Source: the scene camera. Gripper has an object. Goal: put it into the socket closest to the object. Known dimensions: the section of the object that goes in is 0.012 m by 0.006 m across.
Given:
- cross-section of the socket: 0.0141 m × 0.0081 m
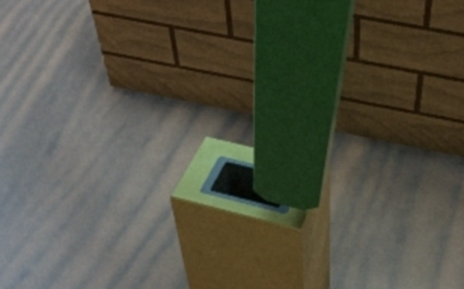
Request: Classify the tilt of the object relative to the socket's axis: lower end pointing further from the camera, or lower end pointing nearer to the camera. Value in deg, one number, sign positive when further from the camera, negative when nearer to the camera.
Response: 13
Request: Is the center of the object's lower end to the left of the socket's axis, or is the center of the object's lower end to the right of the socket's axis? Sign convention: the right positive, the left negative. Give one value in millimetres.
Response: 7
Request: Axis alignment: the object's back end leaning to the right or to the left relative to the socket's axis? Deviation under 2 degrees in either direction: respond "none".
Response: Right
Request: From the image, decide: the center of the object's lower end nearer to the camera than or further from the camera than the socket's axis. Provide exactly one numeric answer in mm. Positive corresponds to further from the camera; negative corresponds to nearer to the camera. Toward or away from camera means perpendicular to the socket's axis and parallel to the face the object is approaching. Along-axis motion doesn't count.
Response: -8
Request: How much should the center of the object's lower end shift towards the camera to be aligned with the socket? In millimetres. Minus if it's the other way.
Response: -8
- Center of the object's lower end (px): [289, 192]
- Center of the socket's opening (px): [251, 184]
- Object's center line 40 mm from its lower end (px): [301, 55]
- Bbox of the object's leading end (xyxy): [258, 171, 320, 213]
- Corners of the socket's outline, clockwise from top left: [225, 161], [293, 177], [279, 208], [209, 190]
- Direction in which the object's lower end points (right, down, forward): [-0.08, 0.45, 0.89]
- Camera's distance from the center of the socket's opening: 16.6 cm
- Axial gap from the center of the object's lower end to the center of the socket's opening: 5 mm
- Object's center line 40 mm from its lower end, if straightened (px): [280, 8]
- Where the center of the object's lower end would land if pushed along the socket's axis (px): [290, 211]
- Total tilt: 14 degrees
